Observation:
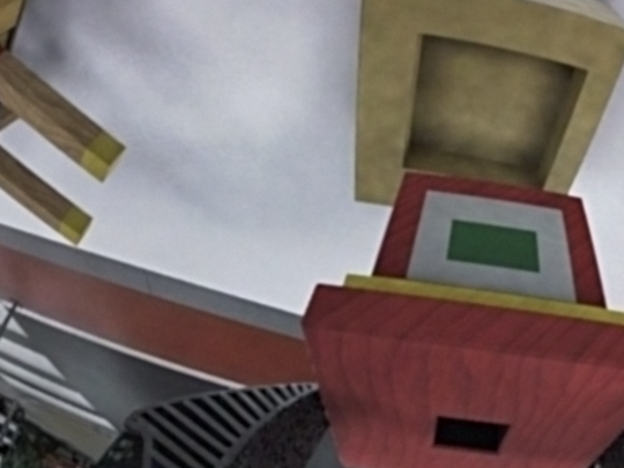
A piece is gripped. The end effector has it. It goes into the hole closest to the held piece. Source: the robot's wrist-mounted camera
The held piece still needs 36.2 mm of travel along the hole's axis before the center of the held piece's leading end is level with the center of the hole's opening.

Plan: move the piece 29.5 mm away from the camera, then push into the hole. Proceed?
Not yet. That move goes the wrong way. Swing the piece's tail end 6 deg away from the camera, pivoting on its leading end. Turn it 4 deg clockwise, as seen from its tail end. Shift the piece 29.5 mm toward the camera. Then slide it straight in.
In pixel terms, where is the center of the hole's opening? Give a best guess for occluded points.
(487, 119)
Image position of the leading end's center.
(482, 249)
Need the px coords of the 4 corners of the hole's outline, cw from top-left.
(417, 32), (589, 70), (541, 194), (401, 168)
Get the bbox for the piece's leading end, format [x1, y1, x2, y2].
[401, 170, 582, 313]
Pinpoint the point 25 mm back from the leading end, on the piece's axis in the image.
(479, 304)
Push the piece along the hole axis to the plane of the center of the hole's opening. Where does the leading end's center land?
(485, 184)
